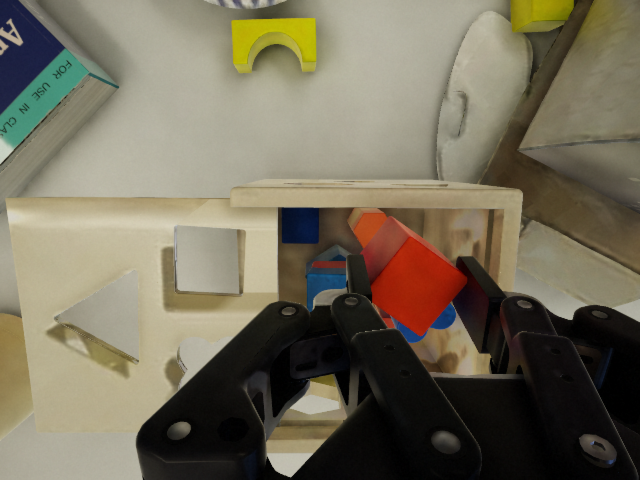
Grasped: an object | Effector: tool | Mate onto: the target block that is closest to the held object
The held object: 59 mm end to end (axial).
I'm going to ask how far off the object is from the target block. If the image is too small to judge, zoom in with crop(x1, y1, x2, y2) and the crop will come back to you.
crop(310, 180, 460, 330)
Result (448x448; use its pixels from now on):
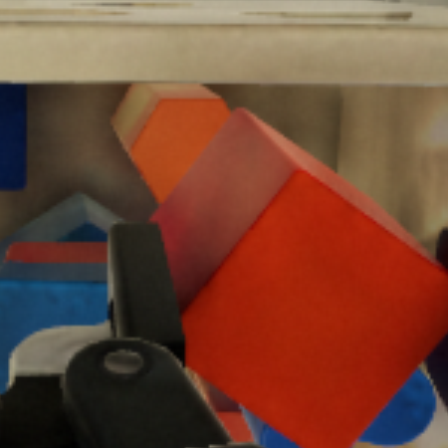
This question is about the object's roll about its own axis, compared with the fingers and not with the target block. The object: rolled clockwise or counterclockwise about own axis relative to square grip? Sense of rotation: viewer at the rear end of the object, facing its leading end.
clockwise
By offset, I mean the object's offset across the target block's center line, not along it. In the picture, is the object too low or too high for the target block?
It's too low in the picture.
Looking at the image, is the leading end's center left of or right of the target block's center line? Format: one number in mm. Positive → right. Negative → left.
+0.9
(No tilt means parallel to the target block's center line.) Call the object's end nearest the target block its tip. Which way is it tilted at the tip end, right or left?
right
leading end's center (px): x=252, y=218
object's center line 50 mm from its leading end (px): x=309, y=301
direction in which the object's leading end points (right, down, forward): [0.03, -0.19, 0.98]
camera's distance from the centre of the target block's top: 27.9 cm
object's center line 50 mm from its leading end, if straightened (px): x=327, y=296
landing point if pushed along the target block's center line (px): x=195, y=157
